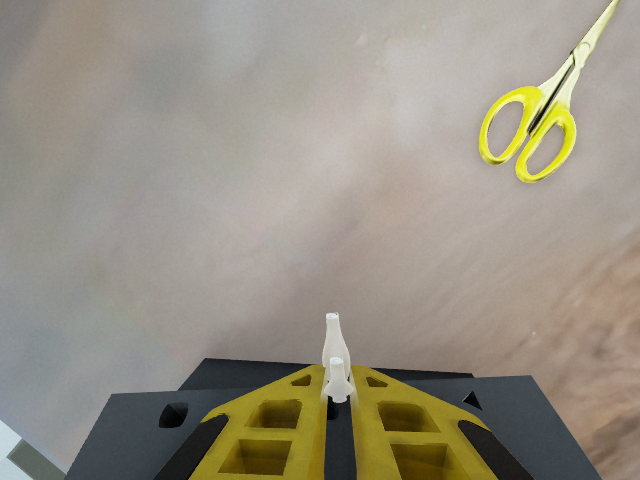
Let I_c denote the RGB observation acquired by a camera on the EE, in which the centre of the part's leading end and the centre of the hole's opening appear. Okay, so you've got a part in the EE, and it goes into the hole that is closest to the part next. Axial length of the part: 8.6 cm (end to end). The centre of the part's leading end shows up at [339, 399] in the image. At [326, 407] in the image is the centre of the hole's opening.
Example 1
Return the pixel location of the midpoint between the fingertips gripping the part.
[338, 377]

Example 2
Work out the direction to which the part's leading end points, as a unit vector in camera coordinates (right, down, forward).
[0.07, 0.64, 0.77]

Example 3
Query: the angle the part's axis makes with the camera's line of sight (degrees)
7°

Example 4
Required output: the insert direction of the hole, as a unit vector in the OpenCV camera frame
[-0.01, 0.79, 0.61]

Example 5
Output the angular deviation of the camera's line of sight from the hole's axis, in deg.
18°

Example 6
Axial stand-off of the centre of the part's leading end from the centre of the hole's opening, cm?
0.3 cm

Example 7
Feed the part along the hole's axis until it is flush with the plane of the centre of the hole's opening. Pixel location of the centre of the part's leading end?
[339, 402]

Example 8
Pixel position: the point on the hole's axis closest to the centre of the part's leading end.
[326, 405]

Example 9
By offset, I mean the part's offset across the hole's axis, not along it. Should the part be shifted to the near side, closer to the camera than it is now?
Yes

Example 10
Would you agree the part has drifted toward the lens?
No

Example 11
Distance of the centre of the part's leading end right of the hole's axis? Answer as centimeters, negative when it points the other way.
0.6

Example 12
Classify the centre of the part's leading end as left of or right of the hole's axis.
right

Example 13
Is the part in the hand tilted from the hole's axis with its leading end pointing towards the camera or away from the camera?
away

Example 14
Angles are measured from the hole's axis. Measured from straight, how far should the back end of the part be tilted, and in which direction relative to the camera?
13°, away from the camera

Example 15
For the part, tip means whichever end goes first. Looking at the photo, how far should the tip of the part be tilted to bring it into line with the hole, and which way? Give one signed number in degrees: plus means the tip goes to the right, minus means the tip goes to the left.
-3°
